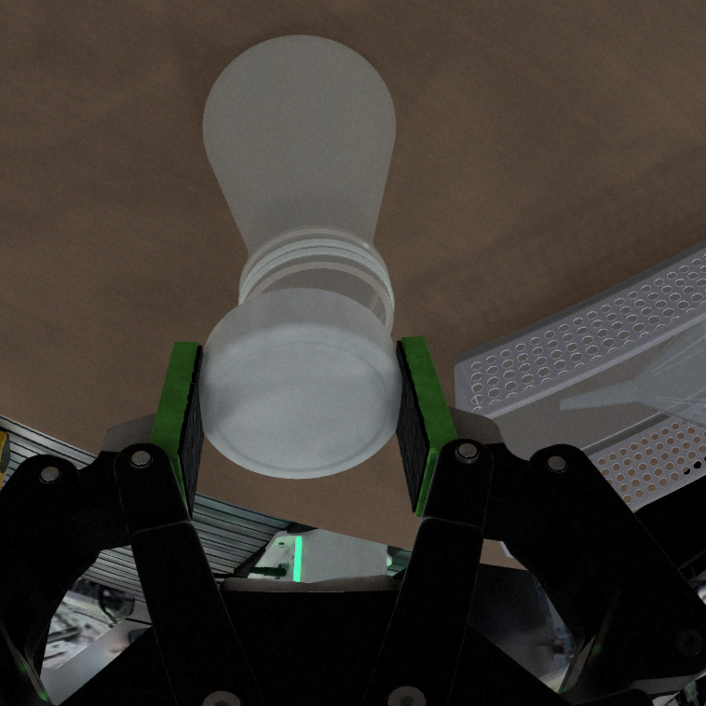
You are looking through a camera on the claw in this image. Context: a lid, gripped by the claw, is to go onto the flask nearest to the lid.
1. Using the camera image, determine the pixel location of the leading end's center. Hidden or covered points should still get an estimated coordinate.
(299, 368)
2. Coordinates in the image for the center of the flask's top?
(318, 325)
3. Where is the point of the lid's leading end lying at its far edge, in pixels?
(304, 437)
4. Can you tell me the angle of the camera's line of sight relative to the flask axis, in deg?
40.5
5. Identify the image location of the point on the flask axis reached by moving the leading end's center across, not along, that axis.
(321, 359)
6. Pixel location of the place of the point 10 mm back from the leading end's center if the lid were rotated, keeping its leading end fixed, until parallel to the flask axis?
(300, 394)
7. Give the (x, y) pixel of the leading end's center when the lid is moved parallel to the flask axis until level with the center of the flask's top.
(297, 335)
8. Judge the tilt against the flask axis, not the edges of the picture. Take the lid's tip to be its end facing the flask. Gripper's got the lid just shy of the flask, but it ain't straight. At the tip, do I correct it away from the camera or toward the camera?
Toward
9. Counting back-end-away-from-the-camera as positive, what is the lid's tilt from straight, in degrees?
-6.2 degrees
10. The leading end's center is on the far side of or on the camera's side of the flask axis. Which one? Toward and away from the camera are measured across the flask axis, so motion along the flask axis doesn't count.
Far side
